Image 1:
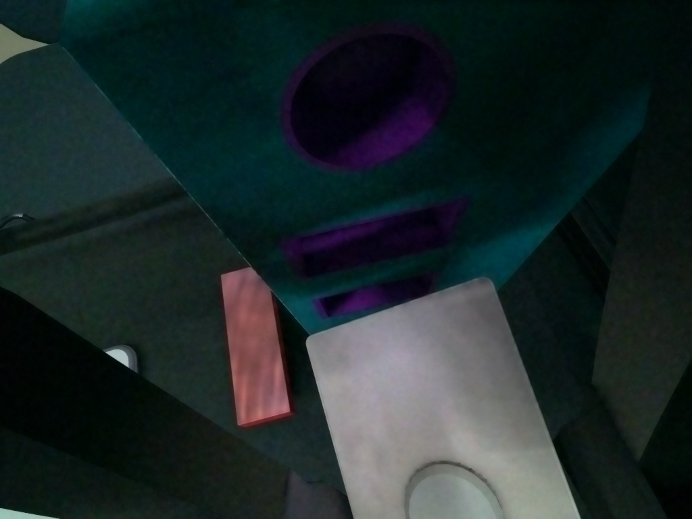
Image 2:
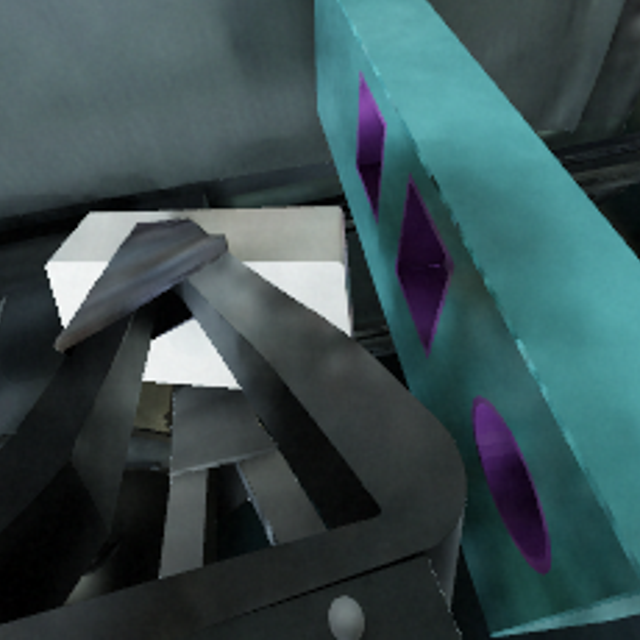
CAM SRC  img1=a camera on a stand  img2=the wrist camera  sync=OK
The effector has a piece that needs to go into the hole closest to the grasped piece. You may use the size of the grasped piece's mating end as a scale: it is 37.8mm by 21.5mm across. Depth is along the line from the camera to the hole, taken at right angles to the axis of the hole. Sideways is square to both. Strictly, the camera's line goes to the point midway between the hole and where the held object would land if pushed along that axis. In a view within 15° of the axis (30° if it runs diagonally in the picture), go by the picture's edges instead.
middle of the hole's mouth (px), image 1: (375, 243)
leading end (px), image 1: (402, 303)
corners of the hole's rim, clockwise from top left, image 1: (287, 240), (460, 200), (444, 246), (307, 277)
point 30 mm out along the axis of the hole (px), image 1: (408, 367)
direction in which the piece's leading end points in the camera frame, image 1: [-0.27, -0.94, 0.21]
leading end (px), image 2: (351, 300)
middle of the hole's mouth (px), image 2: (418, 268)
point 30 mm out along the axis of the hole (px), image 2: (296, 287)
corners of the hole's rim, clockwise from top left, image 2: (410, 181), (450, 266), (426, 350), (396, 270)
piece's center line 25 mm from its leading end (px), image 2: (249, 296)
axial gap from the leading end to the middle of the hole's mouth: 17 mm
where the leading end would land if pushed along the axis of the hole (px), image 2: (424, 289)
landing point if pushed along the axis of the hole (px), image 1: (382, 233)
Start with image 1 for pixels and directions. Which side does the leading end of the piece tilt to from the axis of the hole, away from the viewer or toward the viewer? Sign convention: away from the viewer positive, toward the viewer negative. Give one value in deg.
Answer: -13
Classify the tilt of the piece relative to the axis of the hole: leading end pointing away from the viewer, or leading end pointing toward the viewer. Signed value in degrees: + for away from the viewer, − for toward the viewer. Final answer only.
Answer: -13
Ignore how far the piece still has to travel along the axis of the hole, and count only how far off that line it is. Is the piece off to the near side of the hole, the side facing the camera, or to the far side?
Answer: near
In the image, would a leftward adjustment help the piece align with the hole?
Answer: Yes
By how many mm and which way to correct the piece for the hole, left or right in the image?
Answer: 2 mm left
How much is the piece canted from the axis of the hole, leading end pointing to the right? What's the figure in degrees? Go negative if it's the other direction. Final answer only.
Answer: -1
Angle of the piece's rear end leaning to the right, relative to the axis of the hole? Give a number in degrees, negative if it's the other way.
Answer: 1
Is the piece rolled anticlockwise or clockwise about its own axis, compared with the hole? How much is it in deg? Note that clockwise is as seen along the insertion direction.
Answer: 21° anticlockwise
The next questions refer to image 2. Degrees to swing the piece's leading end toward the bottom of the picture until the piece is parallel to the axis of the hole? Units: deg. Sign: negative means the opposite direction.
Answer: -10
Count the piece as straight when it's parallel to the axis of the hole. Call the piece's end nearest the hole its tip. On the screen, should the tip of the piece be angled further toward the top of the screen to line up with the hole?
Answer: Yes
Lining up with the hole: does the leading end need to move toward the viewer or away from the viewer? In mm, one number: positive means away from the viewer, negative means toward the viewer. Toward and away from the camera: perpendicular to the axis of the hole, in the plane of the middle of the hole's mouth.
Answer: 0
